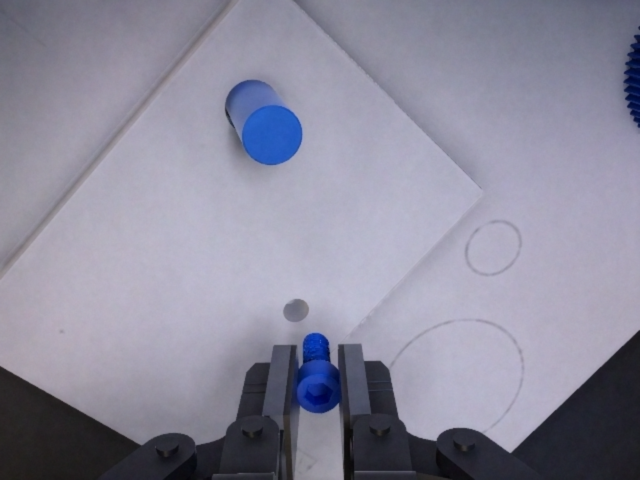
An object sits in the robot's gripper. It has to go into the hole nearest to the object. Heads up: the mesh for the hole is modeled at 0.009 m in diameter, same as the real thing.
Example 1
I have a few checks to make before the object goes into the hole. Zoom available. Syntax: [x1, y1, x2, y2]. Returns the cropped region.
[220, 230, 400, 410]
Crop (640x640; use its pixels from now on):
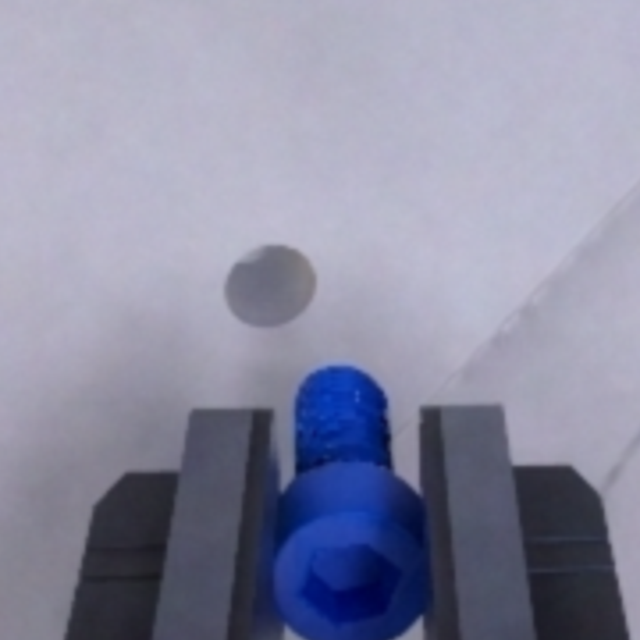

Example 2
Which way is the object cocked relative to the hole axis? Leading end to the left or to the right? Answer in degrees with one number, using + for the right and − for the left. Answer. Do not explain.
9

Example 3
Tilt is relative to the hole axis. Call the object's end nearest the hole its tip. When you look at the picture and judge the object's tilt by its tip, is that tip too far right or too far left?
The tip is too far right.

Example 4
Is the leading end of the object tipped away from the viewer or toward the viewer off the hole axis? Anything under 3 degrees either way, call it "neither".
away

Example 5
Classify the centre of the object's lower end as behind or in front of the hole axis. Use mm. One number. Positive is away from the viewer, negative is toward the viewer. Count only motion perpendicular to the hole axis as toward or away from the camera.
-2.0

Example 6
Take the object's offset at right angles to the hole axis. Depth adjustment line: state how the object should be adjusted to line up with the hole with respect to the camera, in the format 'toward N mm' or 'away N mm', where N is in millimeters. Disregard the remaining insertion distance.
away 2.0 mm

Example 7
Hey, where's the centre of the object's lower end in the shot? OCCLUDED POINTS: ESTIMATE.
(340, 405)

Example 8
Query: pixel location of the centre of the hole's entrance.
(271, 287)

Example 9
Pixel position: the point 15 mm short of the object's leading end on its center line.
(346, 493)

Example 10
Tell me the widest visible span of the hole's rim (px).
91

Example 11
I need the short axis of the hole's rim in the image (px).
79

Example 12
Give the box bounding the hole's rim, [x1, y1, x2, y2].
[226, 246, 315, 327]

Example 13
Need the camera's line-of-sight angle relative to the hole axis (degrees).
30

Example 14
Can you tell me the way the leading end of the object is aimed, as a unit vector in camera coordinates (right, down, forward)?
[-0.04, -0.35, 0.94]

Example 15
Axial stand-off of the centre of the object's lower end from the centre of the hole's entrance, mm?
27.2 mm

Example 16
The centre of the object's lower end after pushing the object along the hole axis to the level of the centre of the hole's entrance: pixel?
(281, 263)

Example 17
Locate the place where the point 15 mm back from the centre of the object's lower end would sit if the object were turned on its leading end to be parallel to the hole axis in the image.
(379, 497)

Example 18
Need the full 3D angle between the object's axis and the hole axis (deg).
11
